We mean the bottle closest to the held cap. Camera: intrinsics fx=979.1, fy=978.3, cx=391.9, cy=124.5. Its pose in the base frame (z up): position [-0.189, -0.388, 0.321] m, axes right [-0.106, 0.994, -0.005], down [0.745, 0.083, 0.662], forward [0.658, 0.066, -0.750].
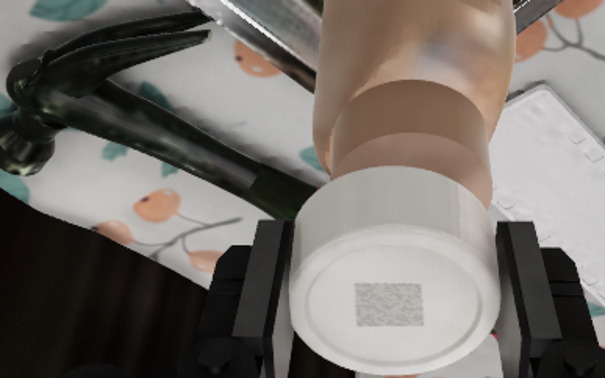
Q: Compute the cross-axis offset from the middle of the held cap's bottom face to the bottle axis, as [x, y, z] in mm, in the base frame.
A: [6.9, 4.8, 0.0]
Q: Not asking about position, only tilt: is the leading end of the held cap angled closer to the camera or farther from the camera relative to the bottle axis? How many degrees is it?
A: 5° farther
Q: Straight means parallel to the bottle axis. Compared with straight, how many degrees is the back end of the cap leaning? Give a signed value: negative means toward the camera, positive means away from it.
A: -5°
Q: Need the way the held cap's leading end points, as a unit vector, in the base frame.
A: [0.08, 0.00, -1.00]
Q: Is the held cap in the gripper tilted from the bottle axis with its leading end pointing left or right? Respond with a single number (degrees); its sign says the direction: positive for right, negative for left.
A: -1
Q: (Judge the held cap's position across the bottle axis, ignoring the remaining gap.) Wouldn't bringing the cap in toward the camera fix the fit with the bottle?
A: No
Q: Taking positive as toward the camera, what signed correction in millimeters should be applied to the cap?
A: -7 mm
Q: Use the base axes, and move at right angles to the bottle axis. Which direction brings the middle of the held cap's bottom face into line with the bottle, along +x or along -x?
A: +x
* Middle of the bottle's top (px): (411, 193)
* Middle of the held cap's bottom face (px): (393, 243)
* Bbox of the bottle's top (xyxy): [329, 133, 492, 248]
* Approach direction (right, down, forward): [0.01, -0.66, 0.75]
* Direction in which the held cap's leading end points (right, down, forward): [0.00, -0.60, 0.80]
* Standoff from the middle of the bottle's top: 0.021 m
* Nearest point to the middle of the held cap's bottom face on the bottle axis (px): (412, 266)
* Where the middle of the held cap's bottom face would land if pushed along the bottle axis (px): (393, 170)
